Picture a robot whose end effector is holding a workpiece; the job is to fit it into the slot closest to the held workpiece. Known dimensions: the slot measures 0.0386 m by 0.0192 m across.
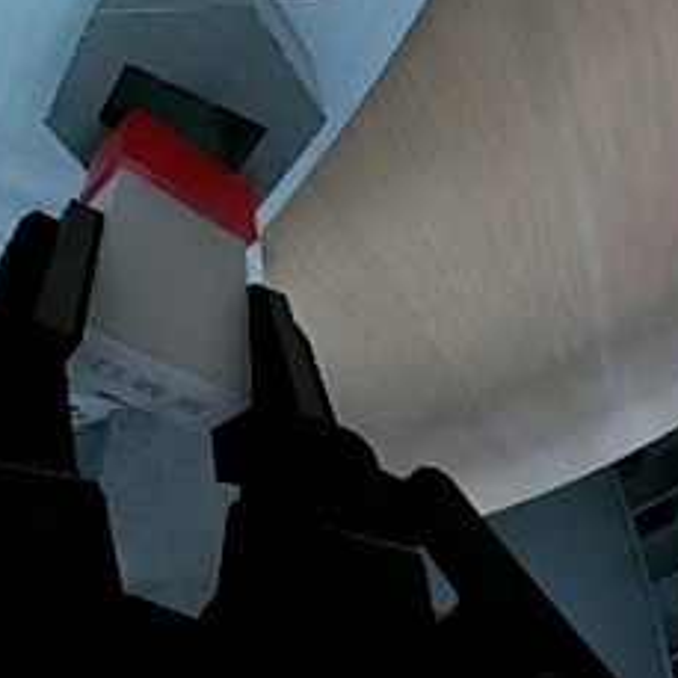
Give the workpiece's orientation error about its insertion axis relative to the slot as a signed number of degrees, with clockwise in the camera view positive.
11.1°
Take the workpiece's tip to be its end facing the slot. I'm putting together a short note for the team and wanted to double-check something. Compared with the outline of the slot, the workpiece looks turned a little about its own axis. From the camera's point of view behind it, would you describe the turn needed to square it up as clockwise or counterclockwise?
Counterclockwise
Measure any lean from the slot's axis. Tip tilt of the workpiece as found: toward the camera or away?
As found, the tip is tilted 4.9° away from the camera.
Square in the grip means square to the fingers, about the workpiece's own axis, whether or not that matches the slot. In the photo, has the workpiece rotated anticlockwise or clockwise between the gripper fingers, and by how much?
It has rotated 7.2° clockwise between the fingers.
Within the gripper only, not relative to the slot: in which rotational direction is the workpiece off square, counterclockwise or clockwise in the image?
Clockwise
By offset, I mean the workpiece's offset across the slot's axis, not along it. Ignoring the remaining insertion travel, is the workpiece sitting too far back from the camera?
Yes.
